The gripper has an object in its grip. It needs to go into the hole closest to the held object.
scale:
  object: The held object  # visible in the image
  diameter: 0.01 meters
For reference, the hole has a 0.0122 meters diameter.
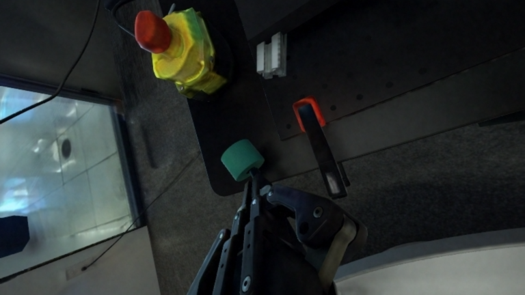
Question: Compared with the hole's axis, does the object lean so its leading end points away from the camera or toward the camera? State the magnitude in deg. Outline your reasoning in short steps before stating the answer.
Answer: If it were straight, the object would be seen about 77° from end-on
It's seen about 62° from end-on
Its rear end leans 77 - 62 = 15° toward the camera, so its leading end points away from the camera
=> 15° away

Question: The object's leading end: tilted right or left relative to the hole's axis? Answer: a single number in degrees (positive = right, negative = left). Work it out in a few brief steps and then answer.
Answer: Leading end at [253, 170]
50 mm back along its center line: [277, 212]
If it were straight, that would be at [284, 208]
The difference has a component of 7.3 px left
At about 1.05 px/mm, that's 7.3 / 1.05 = 7.0 mm
Its rear end leans asin(7.0 / 50) = 8° that way, so its leading end points right
=> 8

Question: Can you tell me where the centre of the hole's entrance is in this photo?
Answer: [250, 170]

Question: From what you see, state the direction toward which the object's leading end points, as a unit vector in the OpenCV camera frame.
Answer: [-0.46, -0.71, 0.54]

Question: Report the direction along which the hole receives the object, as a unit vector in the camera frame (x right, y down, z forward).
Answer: [-0.62, -0.73, 0.30]

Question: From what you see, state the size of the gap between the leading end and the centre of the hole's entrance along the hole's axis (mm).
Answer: 1.9
